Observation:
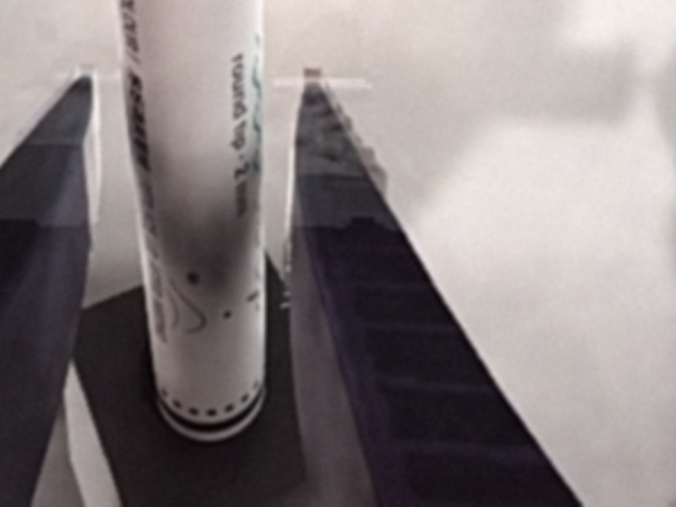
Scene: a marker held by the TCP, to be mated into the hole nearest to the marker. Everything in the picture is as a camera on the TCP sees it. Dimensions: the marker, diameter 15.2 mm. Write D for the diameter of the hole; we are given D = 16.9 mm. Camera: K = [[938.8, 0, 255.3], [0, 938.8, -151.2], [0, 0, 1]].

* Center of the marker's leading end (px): [211, 402]
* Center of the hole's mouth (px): [194, 370]
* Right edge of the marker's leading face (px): [255, 401]
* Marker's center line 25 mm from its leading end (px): [205, 298]
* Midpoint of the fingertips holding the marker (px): [199, 108]
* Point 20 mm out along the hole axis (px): [196, 286]
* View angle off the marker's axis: 27.7 degrees
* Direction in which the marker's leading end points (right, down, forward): [0.01, 0.85, 0.53]
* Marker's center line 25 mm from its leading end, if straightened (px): [217, 294]
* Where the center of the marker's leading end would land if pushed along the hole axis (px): [211, 406]
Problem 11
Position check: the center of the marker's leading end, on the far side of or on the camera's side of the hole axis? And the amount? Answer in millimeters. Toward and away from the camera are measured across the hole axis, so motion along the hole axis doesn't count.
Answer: 5.3 mm to the camera's side
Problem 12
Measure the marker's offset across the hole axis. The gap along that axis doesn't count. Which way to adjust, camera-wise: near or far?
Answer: Far.
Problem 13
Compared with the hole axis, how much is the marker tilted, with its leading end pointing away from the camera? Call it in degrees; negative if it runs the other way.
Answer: 1.4
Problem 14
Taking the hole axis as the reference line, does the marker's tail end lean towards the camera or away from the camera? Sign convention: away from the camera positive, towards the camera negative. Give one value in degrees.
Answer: -1.4
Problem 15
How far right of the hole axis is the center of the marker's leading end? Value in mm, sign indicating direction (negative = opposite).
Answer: 2.8
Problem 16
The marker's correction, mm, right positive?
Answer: -2.8 mm
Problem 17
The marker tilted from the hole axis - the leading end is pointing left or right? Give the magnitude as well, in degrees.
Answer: 3.3 degrees right
